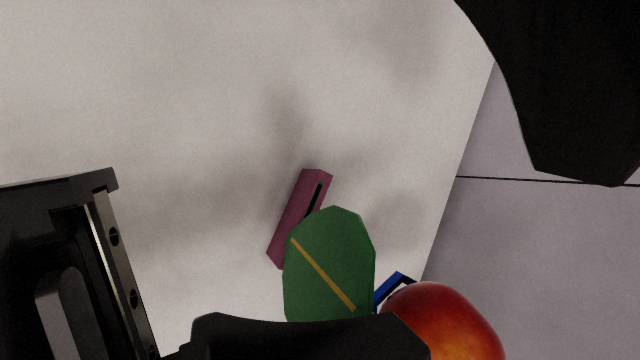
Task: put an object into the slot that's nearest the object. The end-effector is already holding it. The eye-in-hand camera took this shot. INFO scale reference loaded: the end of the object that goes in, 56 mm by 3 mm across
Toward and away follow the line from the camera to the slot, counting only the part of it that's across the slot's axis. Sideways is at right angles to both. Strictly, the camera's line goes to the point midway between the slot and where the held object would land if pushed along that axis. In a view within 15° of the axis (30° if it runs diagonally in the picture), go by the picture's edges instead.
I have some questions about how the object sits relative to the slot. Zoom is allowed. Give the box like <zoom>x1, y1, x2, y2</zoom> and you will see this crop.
<zoom>170, 120, 380, 330</zoom>
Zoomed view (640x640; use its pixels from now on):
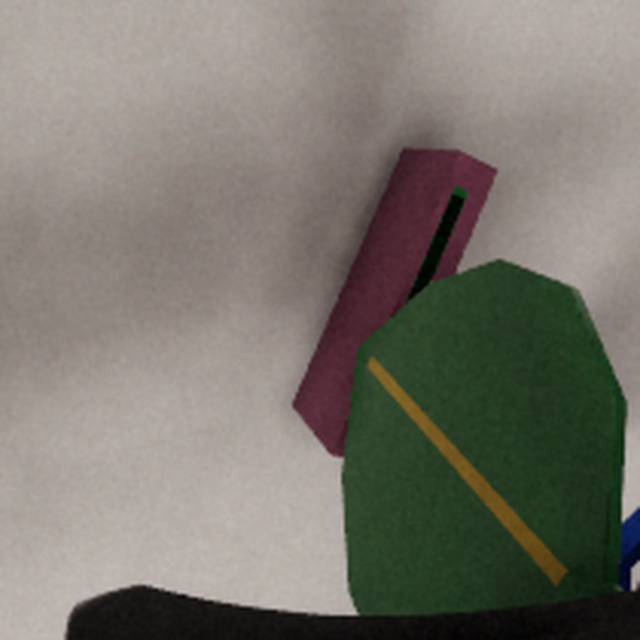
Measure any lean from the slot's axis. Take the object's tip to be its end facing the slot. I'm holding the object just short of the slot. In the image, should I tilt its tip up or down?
Down
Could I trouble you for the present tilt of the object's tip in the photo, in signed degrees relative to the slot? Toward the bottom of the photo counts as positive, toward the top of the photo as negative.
-5°
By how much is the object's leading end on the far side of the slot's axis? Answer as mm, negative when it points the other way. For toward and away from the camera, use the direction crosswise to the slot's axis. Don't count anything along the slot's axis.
-6.1
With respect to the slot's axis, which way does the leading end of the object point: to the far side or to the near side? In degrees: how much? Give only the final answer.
0°
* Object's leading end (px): (361, 348)
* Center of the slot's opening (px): (419, 289)
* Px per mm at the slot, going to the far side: 3.2
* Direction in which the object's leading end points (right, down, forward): [-0.39, -0.13, 0.91]
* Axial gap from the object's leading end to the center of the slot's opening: 0.3 mm
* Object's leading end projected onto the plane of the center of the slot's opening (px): (361, 348)
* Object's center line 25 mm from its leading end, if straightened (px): (395, 374)
